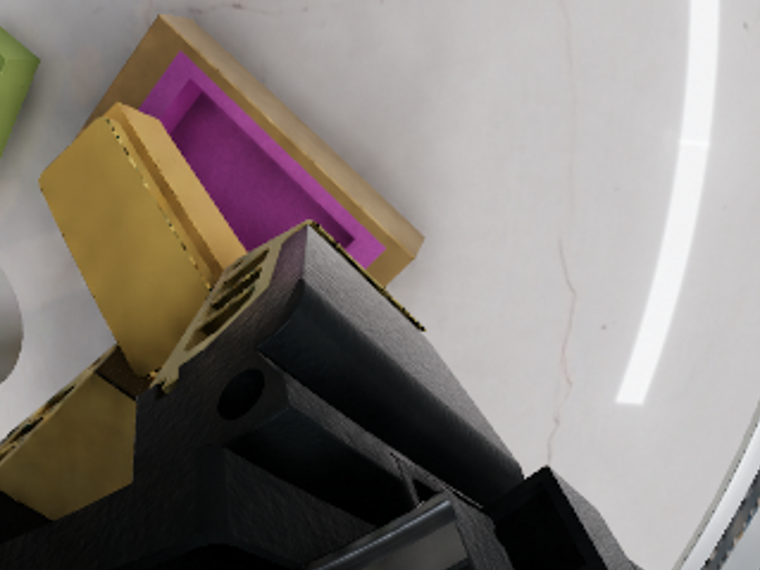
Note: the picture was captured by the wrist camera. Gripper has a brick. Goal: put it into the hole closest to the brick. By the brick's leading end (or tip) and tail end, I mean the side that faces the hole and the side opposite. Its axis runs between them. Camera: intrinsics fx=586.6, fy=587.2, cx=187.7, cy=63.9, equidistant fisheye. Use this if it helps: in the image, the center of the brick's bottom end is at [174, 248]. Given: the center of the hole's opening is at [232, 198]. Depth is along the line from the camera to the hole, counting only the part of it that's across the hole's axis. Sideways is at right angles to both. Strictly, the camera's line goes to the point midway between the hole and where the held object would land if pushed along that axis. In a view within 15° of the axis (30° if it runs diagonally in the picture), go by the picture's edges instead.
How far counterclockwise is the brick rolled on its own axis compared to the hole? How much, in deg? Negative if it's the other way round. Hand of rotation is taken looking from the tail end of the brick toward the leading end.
-5
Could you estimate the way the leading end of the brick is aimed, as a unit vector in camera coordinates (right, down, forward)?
[0.50, 0.32, 0.81]
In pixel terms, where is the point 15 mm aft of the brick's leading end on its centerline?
[140, 244]
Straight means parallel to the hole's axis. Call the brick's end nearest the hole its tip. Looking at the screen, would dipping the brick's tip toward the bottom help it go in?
No
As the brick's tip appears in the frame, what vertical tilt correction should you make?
Tip tilted up
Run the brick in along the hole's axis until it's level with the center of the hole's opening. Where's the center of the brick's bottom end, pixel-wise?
[220, 225]
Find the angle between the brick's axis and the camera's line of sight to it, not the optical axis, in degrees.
32
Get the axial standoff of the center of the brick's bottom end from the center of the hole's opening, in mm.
26.3
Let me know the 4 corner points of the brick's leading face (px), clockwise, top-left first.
[82, 190], [158, 119], [290, 315], [191, 384]
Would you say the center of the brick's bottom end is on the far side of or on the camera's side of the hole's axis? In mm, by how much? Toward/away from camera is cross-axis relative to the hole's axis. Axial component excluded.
7.7 mm to the far side
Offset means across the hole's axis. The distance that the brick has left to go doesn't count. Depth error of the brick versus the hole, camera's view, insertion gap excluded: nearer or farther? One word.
farther
